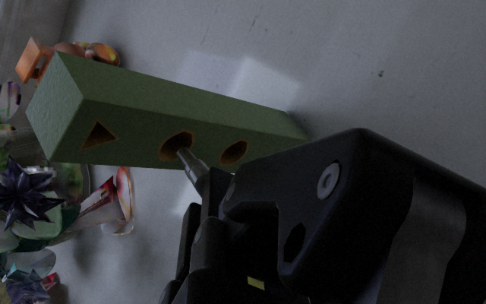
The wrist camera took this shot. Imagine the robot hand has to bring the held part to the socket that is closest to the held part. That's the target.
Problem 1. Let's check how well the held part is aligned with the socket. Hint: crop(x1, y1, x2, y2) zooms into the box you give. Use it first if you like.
crop(110, 100, 210, 200)
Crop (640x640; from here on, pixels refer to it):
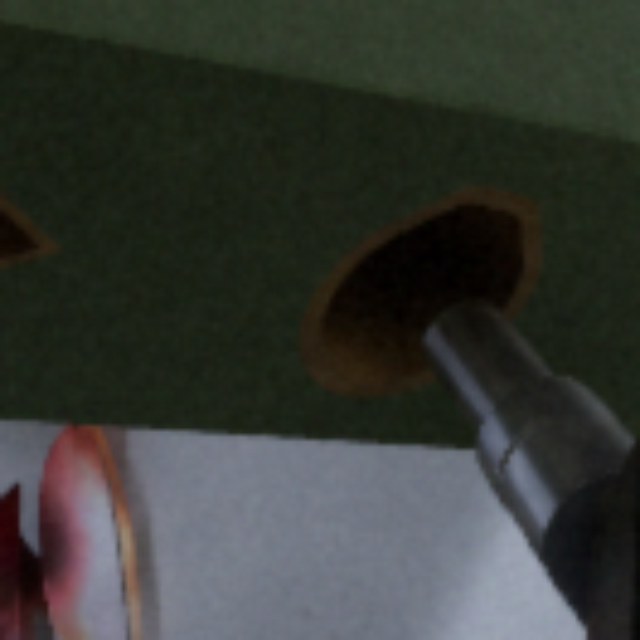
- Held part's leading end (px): (462, 335)
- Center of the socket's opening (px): (427, 293)
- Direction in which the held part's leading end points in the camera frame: [-0.51, -0.54, 0.67]
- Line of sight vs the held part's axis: 43°
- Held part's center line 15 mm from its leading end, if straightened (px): (573, 495)
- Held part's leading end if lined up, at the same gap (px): (468, 353)
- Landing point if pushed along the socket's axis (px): (420, 275)
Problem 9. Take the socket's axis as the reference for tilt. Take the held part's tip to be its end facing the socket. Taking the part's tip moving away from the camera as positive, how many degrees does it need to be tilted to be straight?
-12°
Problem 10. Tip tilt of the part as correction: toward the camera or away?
As correction, the tip should be tilted 12° toward the camera.
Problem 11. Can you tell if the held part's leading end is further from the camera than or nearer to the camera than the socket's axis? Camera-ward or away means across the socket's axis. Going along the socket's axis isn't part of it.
Nearer
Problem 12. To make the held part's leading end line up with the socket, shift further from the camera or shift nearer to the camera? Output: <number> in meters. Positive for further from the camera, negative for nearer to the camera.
0.002
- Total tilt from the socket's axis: 13°
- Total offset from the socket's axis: 0.002 m
